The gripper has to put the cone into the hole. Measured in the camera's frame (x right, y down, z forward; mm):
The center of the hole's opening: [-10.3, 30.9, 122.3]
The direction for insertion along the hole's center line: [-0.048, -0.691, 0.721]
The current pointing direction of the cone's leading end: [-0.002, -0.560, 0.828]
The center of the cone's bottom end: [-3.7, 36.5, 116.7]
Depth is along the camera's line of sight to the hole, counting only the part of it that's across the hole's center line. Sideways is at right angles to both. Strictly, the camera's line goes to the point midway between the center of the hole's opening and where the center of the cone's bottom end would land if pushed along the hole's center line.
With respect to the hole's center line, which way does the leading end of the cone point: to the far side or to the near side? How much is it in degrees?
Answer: far side, 9.6 deg

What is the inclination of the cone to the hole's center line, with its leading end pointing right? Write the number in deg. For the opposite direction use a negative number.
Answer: +2.9

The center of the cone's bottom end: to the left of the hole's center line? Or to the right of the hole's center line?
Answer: right
